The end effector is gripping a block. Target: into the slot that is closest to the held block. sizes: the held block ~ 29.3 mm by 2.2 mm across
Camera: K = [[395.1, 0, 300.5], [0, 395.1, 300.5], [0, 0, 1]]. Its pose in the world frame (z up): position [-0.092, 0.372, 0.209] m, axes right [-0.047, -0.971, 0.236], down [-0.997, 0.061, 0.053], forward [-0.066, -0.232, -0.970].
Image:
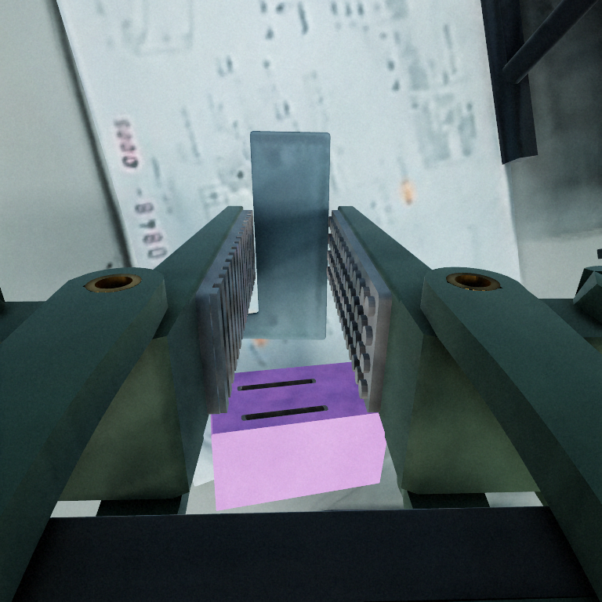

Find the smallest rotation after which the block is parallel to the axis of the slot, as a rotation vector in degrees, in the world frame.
[0, -4, 1]
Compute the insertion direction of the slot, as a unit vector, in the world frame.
[-0.93, 0.00, -0.36]
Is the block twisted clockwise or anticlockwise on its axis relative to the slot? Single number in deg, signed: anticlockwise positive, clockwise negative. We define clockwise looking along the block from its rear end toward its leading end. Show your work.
Across its leading end, its midline runs from (241, 338) to (324, 340)
Matched to the slot, that would run from (241, 342) to (323, 336)
So it's rolled about 13° clockwise
Final answer: -13
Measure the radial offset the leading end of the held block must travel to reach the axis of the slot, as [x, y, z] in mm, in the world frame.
[0.4, -1.9, -1.1]
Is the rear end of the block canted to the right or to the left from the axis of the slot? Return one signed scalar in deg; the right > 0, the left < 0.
0
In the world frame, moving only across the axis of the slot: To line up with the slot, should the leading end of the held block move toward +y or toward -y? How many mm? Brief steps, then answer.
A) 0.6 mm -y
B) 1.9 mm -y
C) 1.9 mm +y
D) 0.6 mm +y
Move to the right ≈ 1.6 mm, along [-0.08, -0.98, 0.20]
Move further from the camera ≈ 1.6 mm, along [0.35, -0.22, -0.91]
y: 1.6 × -0.98 + 1.6 × -0.22 = -1.9 mm
Final answer: B
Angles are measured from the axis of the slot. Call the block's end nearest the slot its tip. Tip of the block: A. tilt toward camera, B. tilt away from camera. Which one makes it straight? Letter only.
B
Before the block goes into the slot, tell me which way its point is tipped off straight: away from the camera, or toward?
Toward
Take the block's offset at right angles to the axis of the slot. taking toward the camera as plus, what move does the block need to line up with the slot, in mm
-1.6 mm
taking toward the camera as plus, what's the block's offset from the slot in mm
+1.6 mm
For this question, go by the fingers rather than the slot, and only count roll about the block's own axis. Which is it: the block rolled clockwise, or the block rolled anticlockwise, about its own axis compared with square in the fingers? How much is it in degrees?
clockwise, 1°
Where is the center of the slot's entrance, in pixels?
(285, 412)
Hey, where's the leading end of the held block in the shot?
(283, 339)
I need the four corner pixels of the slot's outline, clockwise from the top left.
(245, 414), (322, 405), (324, 410), (245, 420)
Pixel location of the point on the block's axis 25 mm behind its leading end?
(285, 268)
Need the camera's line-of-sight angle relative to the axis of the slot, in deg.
50°
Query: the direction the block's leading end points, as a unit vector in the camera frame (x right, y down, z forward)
[-0.04, 0.94, 0.34]
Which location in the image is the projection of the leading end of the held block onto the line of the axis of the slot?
(288, 337)
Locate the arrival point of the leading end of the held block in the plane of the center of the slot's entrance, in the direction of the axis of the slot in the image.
(281, 415)
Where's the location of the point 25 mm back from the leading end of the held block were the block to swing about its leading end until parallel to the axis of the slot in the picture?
(285, 269)
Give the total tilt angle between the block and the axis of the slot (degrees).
4°
